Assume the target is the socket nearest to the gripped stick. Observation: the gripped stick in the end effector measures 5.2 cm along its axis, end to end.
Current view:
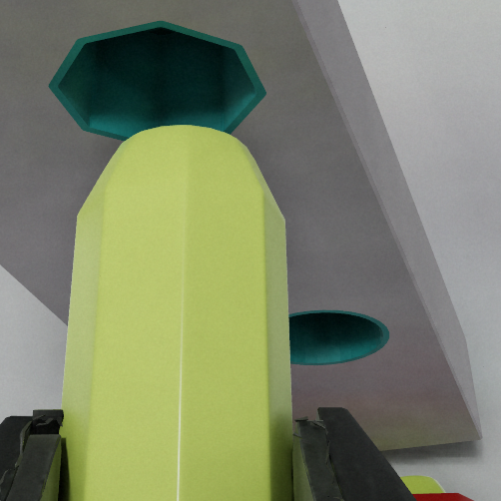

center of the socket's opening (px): [158, 90]
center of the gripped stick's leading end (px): [183, 152]
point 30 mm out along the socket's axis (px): [146, 378]
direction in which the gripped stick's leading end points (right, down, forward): [0.00, -0.83, 0.56]
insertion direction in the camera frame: [-0.01, -0.75, 0.66]
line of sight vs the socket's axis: 54°
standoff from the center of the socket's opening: 7.2 mm
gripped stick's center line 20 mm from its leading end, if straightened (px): [179, 348]
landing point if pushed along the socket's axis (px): [184, 93]
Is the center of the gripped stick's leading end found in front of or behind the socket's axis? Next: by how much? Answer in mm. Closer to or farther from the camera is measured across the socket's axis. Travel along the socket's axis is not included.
behind, 0.4 mm
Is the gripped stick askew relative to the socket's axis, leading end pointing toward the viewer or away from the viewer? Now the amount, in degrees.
toward, 7°
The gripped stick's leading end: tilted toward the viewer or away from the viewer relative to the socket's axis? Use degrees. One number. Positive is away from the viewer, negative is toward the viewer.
-7
